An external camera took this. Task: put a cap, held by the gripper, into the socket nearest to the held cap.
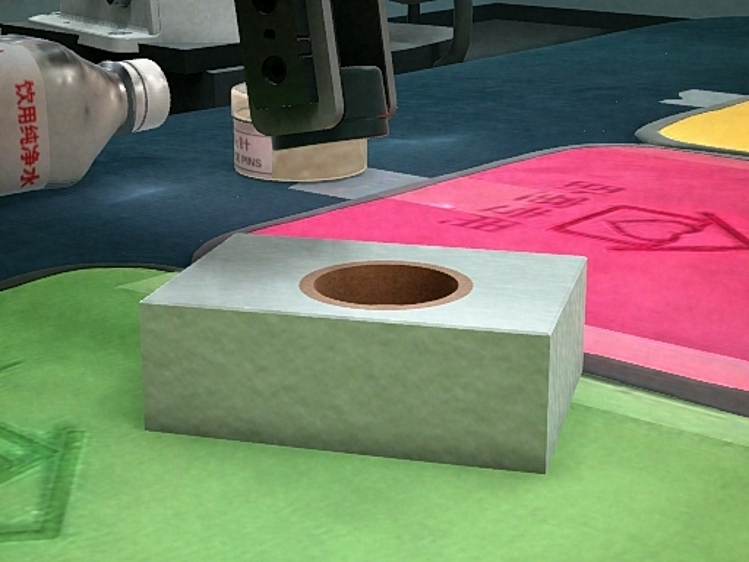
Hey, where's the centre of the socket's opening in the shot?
(386, 284)

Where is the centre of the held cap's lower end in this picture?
(331, 144)

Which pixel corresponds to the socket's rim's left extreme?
(312, 284)

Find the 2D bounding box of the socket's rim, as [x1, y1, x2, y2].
[313, 264, 458, 305]

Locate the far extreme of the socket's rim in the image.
(384, 264)

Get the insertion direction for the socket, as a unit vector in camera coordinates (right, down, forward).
[0.00, 0.96, 0.28]

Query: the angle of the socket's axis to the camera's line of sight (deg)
74 degrees

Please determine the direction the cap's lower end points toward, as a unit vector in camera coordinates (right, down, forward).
[0.12, 0.99, 0.08]

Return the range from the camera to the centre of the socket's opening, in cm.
36.2 cm

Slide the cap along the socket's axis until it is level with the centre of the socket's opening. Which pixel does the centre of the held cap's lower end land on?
(332, 262)

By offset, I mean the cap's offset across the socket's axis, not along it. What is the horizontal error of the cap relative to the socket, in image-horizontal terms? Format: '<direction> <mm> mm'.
left 13.3 mm

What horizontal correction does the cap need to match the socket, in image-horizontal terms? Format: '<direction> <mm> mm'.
right 13.3 mm

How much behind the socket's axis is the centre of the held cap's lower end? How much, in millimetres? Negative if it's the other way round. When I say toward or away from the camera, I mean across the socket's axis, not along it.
19.5

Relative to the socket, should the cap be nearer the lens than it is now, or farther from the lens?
Nearer

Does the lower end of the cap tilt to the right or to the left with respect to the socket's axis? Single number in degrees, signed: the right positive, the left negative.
7

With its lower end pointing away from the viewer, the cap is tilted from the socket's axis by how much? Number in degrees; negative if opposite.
-12

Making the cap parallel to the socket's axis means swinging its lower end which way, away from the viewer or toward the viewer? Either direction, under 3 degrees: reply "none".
away
